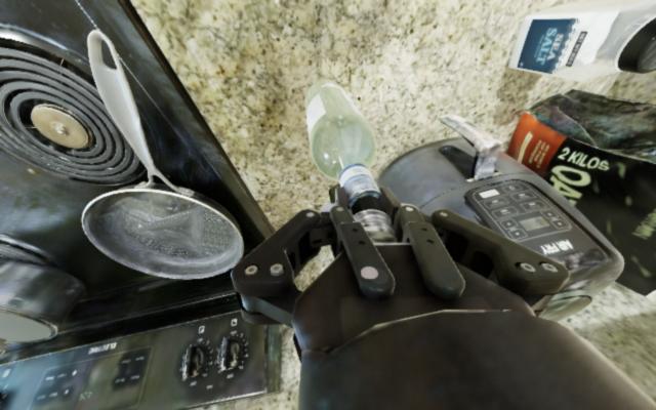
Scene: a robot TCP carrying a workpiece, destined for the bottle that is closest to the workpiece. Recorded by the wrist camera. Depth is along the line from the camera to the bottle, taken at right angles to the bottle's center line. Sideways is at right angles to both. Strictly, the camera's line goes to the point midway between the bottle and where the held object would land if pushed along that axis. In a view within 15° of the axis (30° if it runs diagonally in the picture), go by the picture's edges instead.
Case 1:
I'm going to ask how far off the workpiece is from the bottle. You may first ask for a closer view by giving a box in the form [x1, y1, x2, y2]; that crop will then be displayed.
[310, 160, 420, 270]
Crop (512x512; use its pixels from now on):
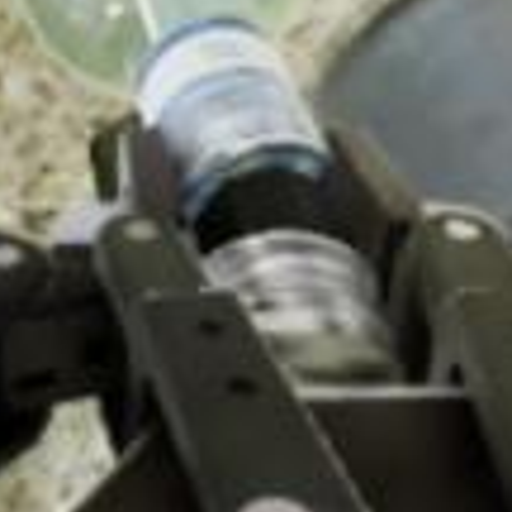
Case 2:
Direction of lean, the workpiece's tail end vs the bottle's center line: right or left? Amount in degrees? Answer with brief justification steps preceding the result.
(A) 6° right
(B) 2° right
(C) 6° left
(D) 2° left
Leading end at [273, 303]
10 mm back along its center line: [284, 355]
If it were straight, that would be at [292, 355]
The difference has a component of 7.5 px left
At about 7.2 px/mm, that's 7.5 / 7.2 = 1.0 mm
Its tail end leans asin(1.0 / 10) = 6° that way, so its leading end points right
=> C
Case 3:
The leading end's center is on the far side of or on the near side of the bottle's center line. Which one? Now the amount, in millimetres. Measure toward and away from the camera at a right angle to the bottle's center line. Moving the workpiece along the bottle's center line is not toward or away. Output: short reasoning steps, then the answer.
Leading end at [273, 303], bottle at [287, 284]
Gap along the axis ≈ 6.5 mm
Pushed straight on, it lands at [262, 271]
Its miss has a component of 20.6 px to the near side
Scale that way ≈ 4.34 px/mm
Offset = 20.6 / 4.34 = 4.7 mm
=> Near side, 4.7 mm
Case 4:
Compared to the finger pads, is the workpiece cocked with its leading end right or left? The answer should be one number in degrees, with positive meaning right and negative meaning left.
0
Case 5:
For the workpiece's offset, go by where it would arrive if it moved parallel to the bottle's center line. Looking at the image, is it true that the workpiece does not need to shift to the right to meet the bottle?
No
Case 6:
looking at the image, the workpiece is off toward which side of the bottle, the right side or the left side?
the left side
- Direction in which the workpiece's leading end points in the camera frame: [-0.01, -0.66, 0.75]
